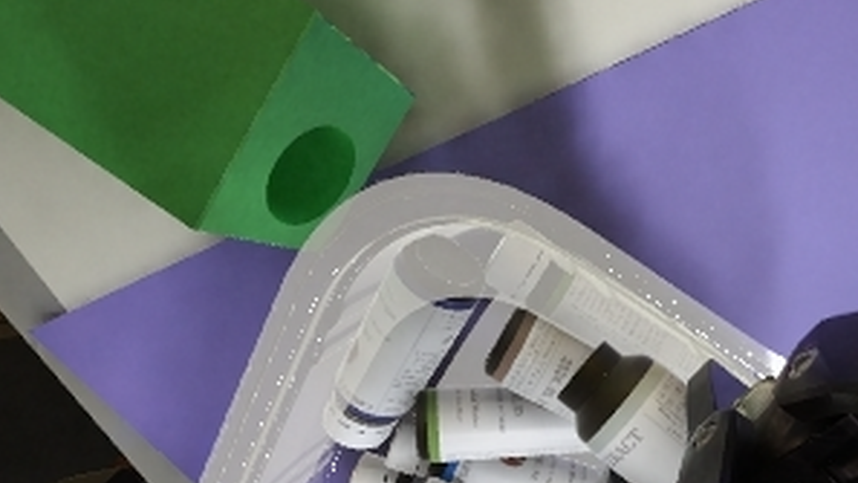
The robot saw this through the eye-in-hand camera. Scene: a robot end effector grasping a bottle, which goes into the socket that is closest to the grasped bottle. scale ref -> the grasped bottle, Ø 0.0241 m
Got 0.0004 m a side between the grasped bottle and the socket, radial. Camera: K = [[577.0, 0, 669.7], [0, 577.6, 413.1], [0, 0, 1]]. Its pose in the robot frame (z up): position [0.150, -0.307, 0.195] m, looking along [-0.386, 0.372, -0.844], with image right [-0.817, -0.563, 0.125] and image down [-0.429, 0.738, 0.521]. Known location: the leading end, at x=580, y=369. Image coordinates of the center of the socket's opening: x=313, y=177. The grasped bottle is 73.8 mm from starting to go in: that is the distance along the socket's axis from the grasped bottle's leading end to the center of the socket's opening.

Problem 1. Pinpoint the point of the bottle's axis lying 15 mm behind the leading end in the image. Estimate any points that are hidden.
x=634, y=414
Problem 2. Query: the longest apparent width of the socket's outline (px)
112
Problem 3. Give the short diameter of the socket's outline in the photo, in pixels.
73
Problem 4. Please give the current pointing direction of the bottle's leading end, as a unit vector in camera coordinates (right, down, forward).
[-0.76, -0.63, -0.14]
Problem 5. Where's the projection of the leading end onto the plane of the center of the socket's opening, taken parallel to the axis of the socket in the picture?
x=276, y=153
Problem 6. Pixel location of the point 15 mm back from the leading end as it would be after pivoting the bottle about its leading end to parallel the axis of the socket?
x=638, y=410
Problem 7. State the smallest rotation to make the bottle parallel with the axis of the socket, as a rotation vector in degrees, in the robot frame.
[2, 1, 5]
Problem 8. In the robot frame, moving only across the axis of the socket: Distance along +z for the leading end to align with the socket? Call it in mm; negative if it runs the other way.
-12
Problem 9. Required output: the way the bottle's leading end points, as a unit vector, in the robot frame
[0.95, -0.09, -0.31]
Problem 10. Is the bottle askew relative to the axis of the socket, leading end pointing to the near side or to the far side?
Near side
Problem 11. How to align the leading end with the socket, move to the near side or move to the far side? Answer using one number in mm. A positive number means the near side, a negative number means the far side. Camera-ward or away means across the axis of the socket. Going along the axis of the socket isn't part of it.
-14
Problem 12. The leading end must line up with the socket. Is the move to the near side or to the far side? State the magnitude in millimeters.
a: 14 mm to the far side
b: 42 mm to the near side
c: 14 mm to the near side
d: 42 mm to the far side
a
